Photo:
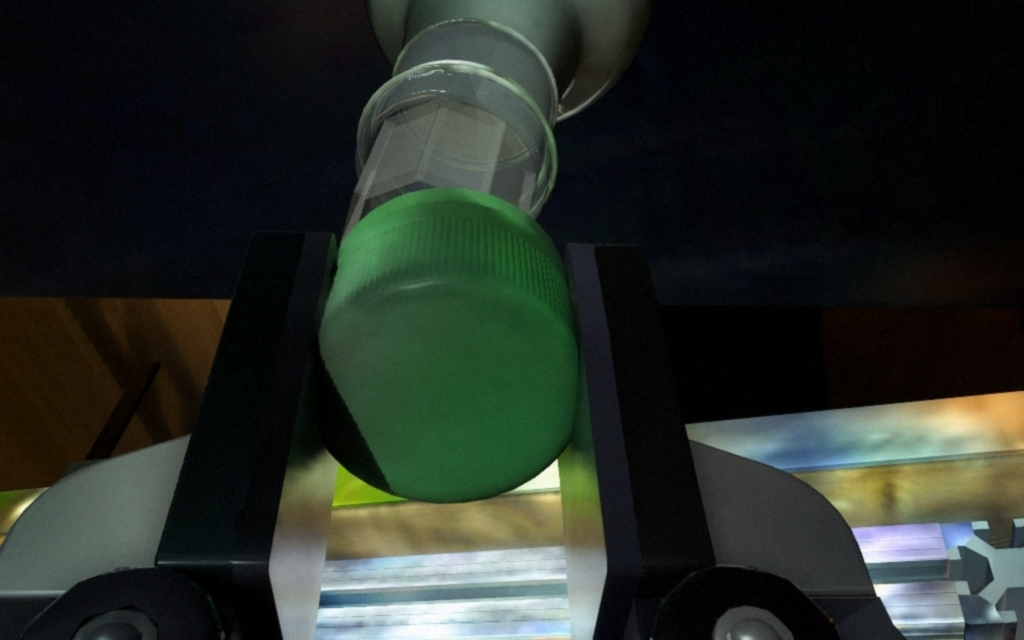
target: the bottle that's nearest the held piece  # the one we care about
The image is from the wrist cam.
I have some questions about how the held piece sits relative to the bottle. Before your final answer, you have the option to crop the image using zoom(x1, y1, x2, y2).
zoom(250, 110, 660, 520)
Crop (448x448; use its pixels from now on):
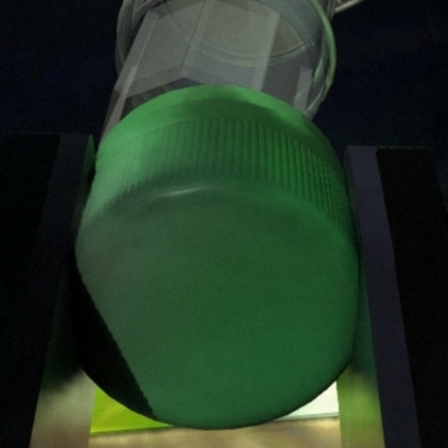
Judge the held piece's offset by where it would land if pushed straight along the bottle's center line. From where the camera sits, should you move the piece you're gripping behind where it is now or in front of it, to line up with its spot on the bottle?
Behind
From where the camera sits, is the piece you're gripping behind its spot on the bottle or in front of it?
In front
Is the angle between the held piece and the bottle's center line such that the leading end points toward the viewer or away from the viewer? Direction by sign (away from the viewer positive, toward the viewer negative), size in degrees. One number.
14
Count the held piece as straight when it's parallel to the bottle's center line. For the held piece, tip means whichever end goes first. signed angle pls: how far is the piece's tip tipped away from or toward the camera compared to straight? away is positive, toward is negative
+14°
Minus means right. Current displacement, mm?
-3.5 mm
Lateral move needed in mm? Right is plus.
-3.5 mm
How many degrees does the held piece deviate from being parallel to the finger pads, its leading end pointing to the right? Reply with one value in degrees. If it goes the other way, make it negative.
0
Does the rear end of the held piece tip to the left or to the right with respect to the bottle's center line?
right
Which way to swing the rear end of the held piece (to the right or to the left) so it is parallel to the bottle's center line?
left
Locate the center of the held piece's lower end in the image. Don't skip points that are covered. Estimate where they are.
(217, 204)
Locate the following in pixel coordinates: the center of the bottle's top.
(196, 149)
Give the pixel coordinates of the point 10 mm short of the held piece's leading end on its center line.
(216, 261)
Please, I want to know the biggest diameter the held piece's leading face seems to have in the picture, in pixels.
260
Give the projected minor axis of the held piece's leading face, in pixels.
224
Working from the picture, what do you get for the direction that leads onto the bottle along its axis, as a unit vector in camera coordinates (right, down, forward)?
[0.12, -0.68, 0.72]
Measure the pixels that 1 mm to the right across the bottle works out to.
9.8
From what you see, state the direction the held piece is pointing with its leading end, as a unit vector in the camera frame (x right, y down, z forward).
[-0.05, -0.52, 0.85]
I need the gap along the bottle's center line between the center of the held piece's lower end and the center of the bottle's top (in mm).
8.2
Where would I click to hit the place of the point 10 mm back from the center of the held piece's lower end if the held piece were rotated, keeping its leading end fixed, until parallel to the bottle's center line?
(198, 279)
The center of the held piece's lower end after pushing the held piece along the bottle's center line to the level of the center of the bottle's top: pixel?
(231, 151)
